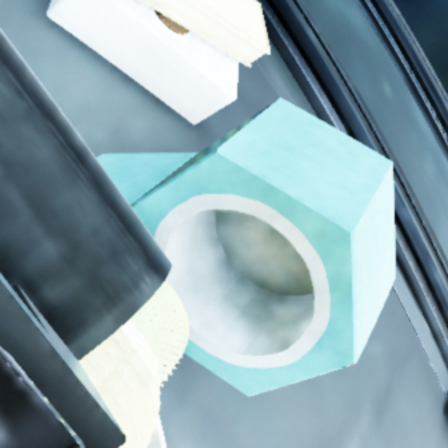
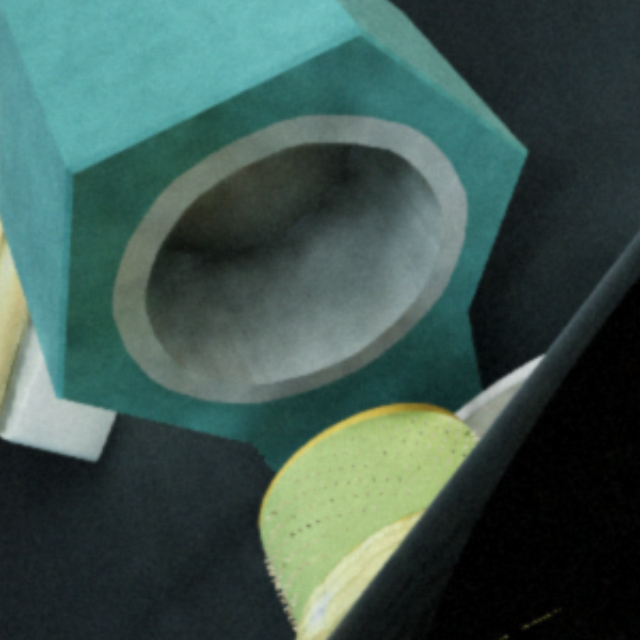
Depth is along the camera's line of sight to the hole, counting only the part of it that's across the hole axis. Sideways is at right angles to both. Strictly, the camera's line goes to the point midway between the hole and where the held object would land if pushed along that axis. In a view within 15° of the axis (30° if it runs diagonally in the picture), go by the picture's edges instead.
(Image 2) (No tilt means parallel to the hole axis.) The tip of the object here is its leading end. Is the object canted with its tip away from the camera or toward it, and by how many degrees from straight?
Tip away from the camera, 5°

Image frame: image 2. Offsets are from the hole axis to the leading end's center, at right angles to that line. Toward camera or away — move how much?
11.1 mm toward the camera.

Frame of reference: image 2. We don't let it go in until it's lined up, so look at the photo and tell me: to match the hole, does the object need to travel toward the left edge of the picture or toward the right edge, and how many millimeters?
Toward the right edge, 5.1 mm

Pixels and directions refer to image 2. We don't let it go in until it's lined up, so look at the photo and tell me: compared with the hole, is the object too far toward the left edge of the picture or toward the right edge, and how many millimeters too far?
Toward the left edge, 5.1 mm

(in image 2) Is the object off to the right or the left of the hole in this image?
The left
